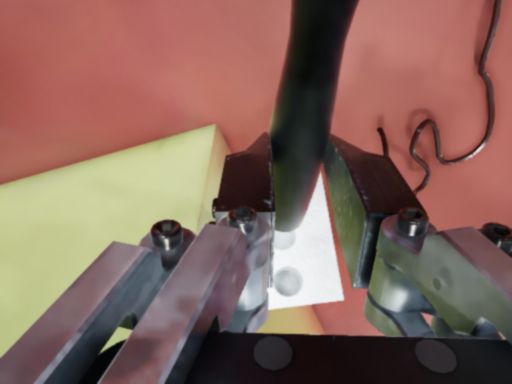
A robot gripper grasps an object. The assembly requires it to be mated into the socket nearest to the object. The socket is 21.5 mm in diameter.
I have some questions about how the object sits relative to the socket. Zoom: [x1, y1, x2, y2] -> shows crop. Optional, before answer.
[170, 160, 340, 330]
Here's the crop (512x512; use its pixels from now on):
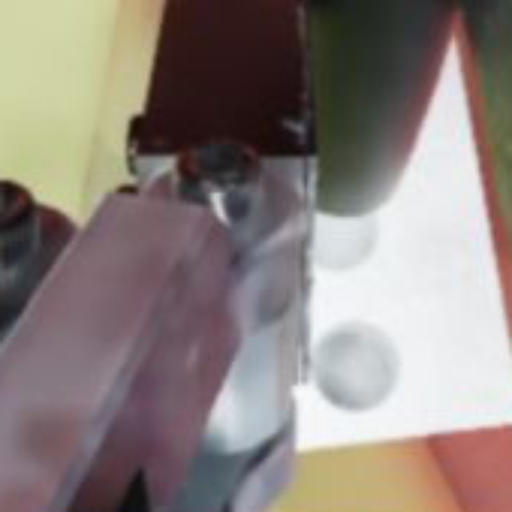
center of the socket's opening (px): (336, 227)
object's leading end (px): (343, 160)
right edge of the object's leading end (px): (405, 161)
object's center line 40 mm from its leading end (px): (363, 47)
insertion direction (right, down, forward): [0.04, 0.28, 0.96]
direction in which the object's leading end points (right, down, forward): [0.00, 0.41, 0.91]
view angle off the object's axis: 22°
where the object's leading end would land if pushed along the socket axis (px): (331, 260)
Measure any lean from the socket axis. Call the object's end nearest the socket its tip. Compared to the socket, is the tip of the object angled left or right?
Left.
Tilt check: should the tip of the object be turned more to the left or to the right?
right
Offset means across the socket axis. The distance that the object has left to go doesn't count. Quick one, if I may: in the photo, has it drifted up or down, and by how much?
Down, 8.1 mm
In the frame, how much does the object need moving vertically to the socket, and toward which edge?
8.1 mm, toward the top edge
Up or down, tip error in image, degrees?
Down 8°
